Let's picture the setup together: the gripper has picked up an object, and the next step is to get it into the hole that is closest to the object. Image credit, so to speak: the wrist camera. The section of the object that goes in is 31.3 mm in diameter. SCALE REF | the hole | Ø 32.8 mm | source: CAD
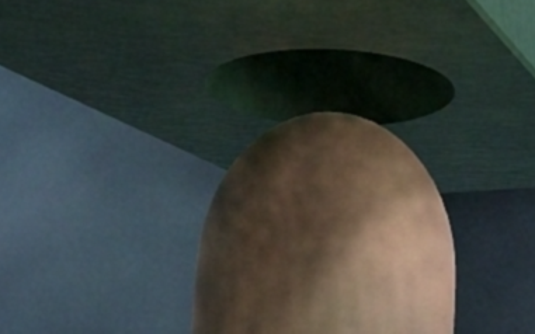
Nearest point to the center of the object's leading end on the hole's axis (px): (328, 121)
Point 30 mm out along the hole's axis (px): (321, 328)
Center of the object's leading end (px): (334, 114)
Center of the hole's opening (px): (329, 91)
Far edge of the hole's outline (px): (328, 126)
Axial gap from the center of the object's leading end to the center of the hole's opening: 4 mm

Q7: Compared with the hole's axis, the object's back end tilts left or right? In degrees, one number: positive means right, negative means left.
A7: -1

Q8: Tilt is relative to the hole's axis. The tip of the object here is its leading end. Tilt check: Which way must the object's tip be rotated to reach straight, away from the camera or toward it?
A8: The tip must be rotated 4° away from the camera.

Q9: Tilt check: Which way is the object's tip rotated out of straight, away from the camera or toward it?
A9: The tip is rotated 4° toward the camera.
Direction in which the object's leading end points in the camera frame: [0.06, -0.94, 0.33]
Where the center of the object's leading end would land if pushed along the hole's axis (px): (335, 83)

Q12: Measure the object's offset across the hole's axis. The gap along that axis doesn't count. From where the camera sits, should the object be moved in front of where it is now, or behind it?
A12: behind
